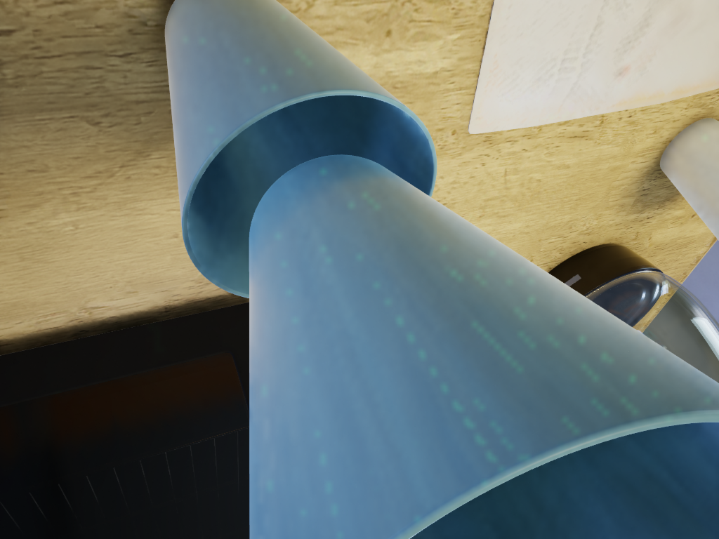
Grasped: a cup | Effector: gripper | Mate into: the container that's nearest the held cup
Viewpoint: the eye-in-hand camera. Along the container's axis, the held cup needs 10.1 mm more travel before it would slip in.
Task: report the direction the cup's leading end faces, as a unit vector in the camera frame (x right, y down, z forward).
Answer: [-0.29, -0.52, 0.80]
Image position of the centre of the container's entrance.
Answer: (318,211)
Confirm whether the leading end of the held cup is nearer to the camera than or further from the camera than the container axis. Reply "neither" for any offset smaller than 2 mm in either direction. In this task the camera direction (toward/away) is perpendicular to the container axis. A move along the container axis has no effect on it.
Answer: neither
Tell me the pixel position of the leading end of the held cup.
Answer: (331,230)
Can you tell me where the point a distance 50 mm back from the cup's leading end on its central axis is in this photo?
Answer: (382,323)
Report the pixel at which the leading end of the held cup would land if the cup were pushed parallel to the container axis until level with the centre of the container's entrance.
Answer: (320,210)
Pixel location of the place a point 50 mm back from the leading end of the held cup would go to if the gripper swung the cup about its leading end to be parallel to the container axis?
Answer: (397,354)
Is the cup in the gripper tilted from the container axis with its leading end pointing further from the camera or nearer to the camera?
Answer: further
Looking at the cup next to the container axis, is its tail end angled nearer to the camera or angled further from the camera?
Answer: nearer
